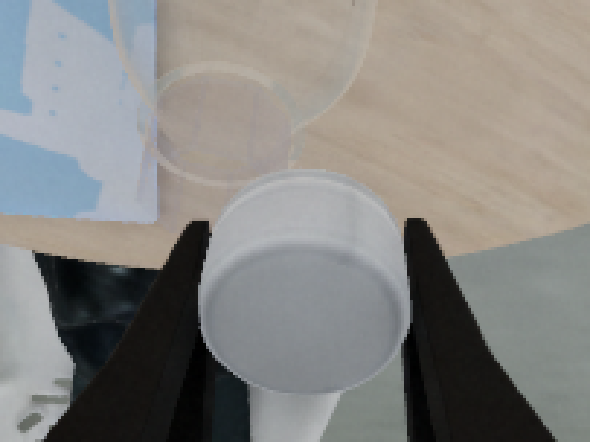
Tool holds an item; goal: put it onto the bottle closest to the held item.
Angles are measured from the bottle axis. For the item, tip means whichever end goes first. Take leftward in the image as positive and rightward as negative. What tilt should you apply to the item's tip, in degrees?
2°
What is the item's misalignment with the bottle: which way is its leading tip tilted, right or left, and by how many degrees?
Right, 2 degrees
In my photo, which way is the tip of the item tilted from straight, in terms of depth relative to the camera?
Away from the camera
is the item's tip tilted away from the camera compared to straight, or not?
yes
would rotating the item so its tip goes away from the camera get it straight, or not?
no
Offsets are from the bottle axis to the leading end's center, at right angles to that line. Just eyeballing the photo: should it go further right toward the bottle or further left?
It should go further left.
